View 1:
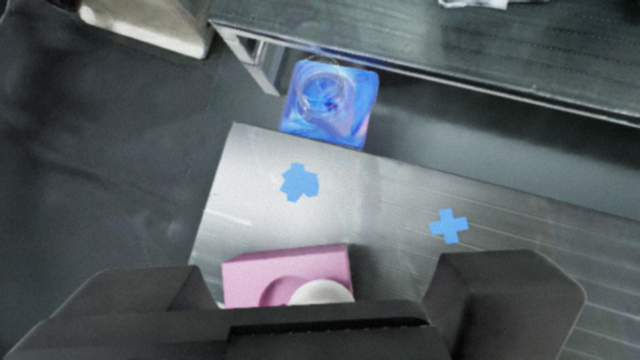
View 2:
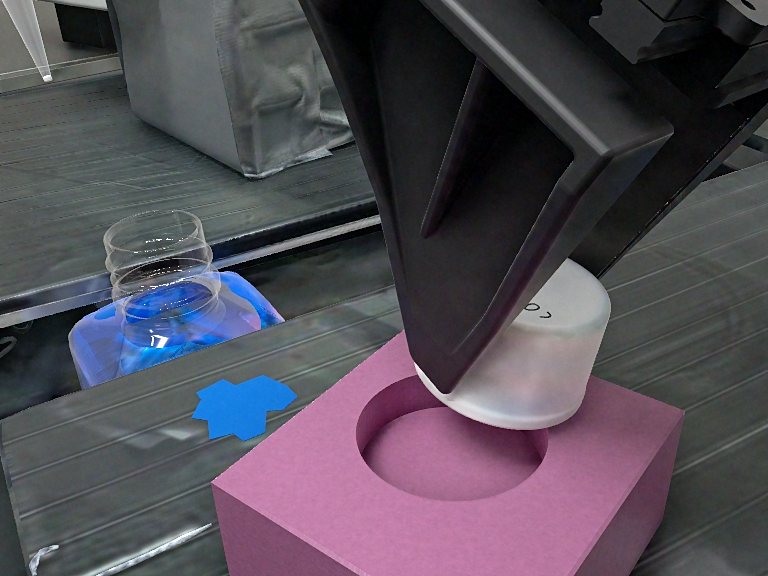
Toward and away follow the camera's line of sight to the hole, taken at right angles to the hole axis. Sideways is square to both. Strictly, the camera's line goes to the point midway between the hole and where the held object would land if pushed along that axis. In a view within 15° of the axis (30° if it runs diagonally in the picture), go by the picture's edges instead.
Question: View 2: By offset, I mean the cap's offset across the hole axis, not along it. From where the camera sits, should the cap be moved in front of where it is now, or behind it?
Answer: in front
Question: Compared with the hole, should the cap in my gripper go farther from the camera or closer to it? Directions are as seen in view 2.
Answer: It should go closer to the camera.
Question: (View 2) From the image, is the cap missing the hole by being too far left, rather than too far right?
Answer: No
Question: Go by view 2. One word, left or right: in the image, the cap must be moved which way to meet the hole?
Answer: left
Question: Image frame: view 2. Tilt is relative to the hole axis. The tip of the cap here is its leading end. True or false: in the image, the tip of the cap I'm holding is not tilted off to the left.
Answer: False
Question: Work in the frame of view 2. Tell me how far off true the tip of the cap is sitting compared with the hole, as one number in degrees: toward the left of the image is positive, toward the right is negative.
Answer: 11°
